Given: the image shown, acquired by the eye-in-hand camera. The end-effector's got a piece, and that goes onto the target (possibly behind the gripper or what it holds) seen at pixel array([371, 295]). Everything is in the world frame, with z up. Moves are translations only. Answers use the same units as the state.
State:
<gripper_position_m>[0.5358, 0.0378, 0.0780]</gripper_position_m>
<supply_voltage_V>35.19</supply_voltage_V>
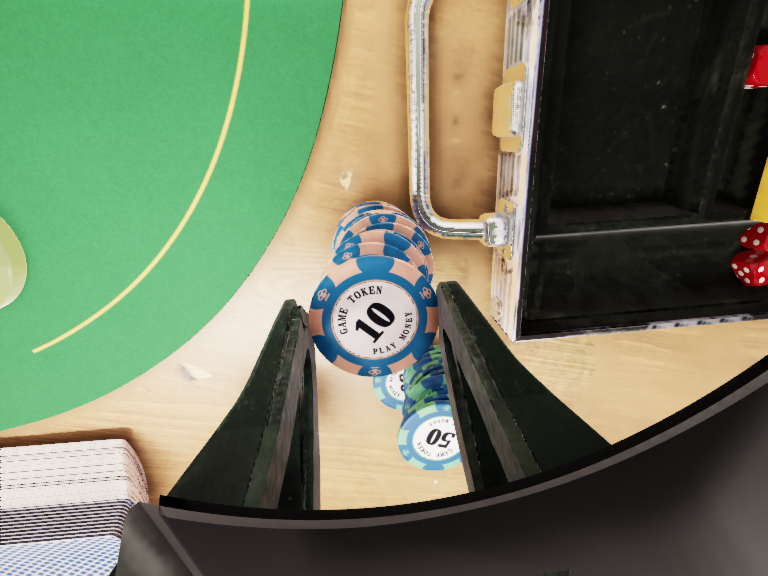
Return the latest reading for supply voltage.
35.19 V
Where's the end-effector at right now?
[0.5358, 0.0378, 0.0780]
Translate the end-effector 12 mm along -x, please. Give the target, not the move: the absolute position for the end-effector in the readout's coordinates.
[0.5238, 0.0378, 0.0780]
